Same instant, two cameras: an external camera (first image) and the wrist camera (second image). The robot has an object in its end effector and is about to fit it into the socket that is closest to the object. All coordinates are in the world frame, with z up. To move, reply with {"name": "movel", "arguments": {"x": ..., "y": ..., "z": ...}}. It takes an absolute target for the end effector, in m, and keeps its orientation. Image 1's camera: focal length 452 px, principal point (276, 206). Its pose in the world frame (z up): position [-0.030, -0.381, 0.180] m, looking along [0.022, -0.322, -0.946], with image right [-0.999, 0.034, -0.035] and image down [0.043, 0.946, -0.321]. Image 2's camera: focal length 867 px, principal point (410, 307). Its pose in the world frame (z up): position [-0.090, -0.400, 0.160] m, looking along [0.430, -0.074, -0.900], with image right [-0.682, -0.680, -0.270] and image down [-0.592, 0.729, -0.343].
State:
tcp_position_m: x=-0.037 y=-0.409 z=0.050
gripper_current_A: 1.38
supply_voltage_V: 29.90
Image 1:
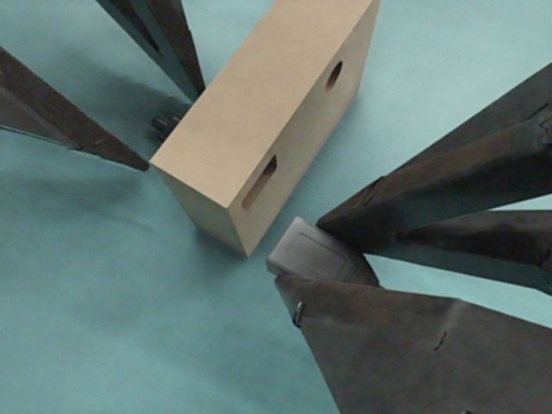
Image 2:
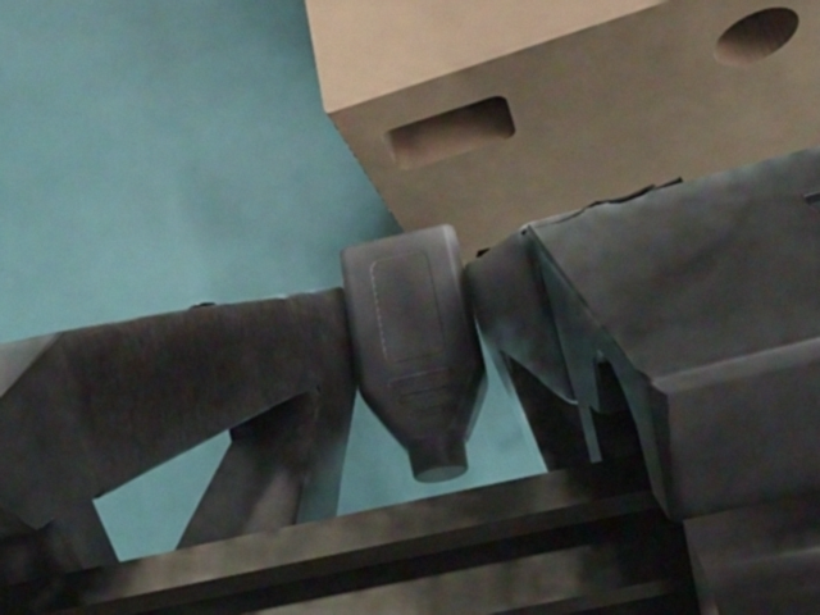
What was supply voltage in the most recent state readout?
29.90 V
